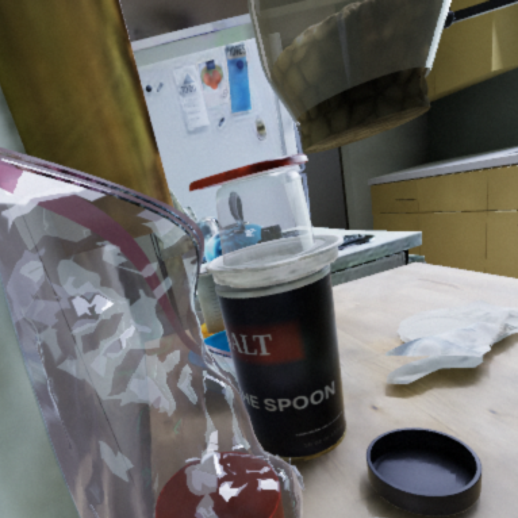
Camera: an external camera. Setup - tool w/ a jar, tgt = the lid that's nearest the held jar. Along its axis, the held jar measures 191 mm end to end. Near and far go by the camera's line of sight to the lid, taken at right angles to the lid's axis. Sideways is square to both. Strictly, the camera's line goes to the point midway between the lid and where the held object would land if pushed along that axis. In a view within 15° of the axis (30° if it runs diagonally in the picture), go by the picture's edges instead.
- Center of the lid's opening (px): x=420, y=458
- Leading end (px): x=362, y=133
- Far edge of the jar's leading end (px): x=365, y=138
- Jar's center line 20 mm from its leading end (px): x=355, y=87
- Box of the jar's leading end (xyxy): [303, 106, 430, 154]
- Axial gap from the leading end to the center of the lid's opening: 195 mm
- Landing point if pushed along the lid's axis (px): x=388, y=451
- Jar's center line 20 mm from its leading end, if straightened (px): x=358, y=85
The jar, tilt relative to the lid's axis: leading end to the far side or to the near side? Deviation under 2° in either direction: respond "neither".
Near side
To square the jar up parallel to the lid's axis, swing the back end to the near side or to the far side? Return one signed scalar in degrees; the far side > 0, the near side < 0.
-4
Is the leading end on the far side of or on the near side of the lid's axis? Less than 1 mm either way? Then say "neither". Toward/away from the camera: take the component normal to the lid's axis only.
Far side
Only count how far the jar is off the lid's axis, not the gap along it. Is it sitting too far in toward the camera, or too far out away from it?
Too far out away from it
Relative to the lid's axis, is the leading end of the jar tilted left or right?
Right
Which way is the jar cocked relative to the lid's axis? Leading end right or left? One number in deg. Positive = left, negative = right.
-4
